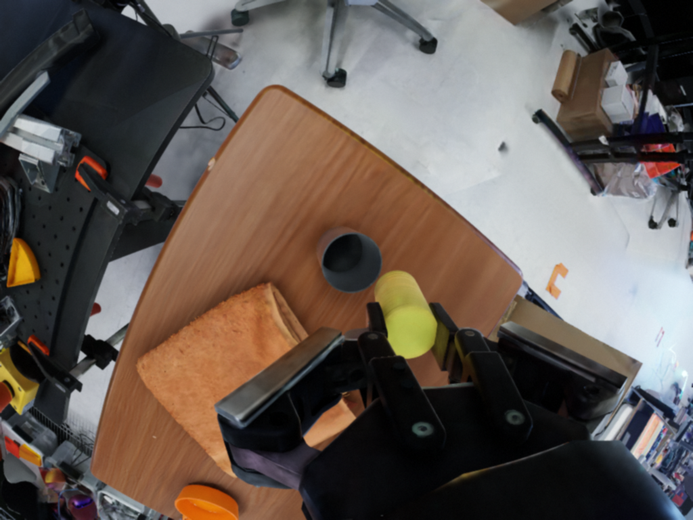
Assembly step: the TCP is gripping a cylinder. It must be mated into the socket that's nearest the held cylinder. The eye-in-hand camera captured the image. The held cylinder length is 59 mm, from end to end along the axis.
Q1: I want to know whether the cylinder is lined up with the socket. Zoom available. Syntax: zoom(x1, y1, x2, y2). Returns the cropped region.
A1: zoom(290, 200, 490, 400)
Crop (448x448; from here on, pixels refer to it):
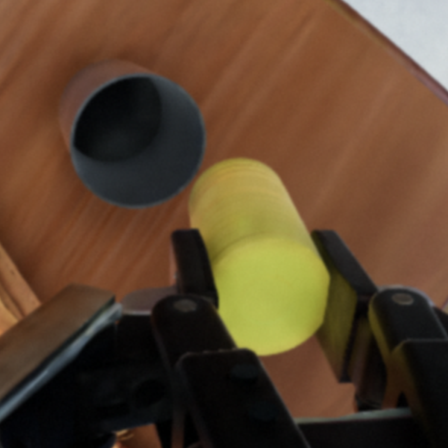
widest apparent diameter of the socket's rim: 131 px
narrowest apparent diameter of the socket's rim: 125 px

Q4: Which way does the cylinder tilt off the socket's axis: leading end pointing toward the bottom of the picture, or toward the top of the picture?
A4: up

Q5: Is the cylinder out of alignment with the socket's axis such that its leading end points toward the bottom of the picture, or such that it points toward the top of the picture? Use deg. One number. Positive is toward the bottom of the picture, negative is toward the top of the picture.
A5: -5
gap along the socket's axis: 21.4 mm
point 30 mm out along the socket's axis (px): [158, 163]
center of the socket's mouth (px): [139, 142]
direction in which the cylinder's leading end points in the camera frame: [0.04, -0.26, 0.96]
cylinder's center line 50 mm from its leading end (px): [261, 281]
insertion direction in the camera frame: [-0.16, -0.18, 0.97]

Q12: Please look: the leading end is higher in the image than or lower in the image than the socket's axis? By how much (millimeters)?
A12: lower, 15.7 mm
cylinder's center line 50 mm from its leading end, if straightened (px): [303, 263]
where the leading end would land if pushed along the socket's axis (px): [217, 186]

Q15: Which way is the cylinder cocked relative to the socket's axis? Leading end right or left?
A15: right

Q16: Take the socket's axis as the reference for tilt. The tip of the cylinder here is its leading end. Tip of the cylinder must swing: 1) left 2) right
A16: 1
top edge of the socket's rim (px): [139, 76]
